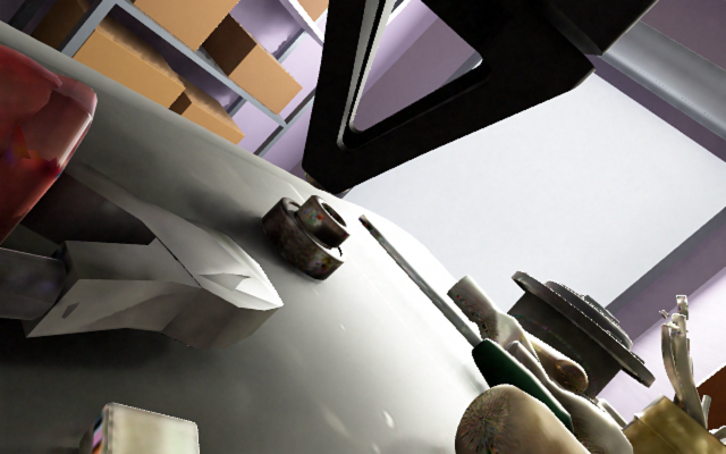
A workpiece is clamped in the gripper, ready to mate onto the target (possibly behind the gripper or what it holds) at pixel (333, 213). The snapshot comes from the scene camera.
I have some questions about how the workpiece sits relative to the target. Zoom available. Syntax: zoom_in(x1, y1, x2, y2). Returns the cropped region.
zoom_in(240, 130, 390, 280)
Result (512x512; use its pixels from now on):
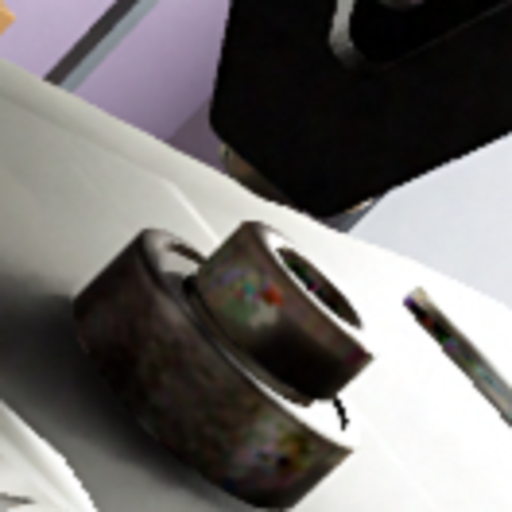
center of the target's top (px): (316, 282)
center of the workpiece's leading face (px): (293, 180)
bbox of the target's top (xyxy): [247, 215, 384, 351]
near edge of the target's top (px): (306, 297)
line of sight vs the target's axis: 80 degrees
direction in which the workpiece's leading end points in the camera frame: [-0.31, 0.84, 0.43]
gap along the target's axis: 5.2 mm
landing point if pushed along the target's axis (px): (258, 217)
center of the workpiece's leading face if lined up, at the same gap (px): (353, 246)

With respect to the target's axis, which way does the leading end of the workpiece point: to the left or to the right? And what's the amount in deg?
right, 24 degrees

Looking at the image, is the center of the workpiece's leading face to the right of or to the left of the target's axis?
left

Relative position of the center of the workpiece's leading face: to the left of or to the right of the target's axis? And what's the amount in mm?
left, 8.8 mm

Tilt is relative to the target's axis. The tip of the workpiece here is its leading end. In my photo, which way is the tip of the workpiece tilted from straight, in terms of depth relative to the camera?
Away from the camera

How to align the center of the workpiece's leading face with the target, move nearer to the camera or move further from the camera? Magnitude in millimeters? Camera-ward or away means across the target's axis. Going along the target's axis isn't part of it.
nearer, 2.9 mm
